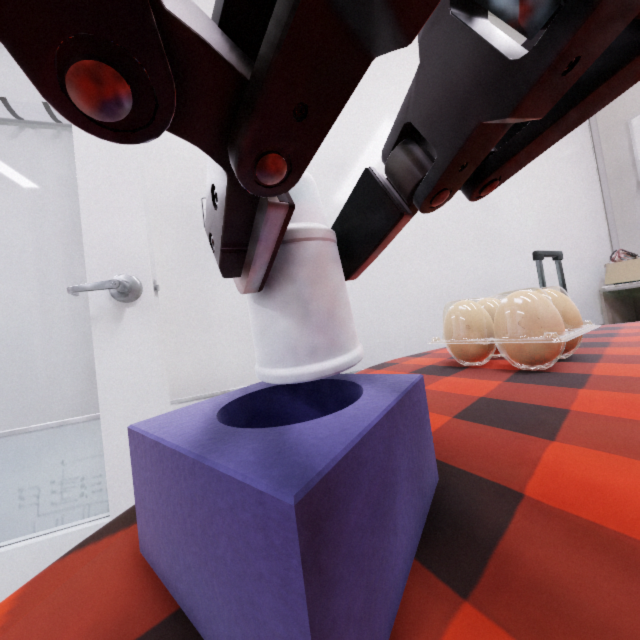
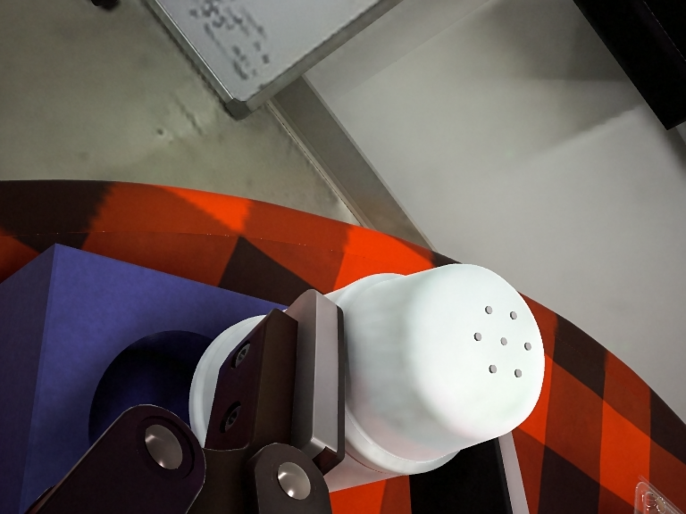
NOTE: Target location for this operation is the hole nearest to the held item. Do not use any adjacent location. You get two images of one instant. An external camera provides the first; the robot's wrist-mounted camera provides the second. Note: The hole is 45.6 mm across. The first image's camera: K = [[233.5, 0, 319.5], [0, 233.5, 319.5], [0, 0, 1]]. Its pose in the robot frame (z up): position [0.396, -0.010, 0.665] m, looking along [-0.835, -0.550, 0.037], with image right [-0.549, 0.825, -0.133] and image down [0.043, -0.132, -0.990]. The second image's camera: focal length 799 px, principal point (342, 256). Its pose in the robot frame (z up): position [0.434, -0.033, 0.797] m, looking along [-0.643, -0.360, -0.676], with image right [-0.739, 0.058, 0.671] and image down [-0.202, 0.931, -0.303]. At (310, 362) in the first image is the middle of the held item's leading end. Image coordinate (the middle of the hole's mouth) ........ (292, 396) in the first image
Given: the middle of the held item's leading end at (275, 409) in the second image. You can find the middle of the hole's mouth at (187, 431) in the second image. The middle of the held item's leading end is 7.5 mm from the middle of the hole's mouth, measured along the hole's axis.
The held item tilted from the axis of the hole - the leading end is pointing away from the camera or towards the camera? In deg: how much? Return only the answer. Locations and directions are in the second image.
away, 8°
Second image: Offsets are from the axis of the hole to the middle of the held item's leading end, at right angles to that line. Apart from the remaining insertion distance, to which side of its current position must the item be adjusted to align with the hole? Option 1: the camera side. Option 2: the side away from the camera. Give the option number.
1
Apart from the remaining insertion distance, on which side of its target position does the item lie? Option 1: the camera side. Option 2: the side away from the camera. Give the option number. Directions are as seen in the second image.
2
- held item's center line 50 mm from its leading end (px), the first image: (287, 236)
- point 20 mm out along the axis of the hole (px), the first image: (284, 335)
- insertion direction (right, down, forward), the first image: [0.13, 0.99, -0.04]
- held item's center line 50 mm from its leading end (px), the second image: (412, 369)
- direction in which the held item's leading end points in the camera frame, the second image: [-0.56, 0.29, 0.77]
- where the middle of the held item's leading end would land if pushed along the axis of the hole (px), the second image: (255, 414)
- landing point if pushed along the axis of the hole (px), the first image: (313, 381)
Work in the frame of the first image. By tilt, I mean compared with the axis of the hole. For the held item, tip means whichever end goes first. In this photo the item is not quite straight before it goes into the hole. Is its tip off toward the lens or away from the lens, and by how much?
Away from the lens, 8°
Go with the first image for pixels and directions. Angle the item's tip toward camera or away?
toward
